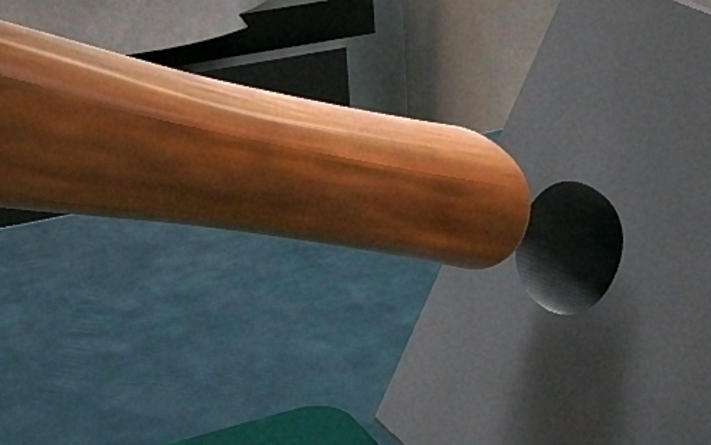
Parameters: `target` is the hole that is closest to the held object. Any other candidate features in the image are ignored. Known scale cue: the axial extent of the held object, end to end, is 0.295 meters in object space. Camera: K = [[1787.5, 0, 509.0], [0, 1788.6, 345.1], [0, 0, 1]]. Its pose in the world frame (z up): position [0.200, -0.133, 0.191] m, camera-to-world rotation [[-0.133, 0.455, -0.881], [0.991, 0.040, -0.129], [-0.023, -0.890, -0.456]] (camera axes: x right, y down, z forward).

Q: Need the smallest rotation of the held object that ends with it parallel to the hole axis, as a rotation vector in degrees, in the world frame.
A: [1, -10, -14]

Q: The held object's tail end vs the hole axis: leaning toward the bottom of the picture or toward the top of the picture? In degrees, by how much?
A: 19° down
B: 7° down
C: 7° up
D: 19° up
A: B

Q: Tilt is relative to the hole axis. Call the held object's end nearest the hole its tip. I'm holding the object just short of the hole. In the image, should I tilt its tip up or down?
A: Down

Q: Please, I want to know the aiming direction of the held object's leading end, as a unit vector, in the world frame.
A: [-0.73, 0.54, -0.41]

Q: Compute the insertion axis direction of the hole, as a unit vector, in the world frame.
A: [-0.50, 0.70, -0.50]

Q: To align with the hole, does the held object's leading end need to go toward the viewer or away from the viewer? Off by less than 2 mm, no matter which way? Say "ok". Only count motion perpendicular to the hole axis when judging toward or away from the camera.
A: away

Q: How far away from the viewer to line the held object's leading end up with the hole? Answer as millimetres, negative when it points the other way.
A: 6.7

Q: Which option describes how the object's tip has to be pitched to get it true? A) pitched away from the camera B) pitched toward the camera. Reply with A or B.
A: B

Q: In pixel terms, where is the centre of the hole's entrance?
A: [566, 247]

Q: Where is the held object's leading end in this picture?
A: [467, 198]

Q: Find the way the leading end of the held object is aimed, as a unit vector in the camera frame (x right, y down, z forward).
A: [0.64, 0.05, 0.76]

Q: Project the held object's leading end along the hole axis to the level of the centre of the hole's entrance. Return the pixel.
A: [593, 245]

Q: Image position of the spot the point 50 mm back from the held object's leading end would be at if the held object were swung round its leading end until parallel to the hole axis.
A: [179, 89]

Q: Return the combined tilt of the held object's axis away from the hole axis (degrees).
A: 17°
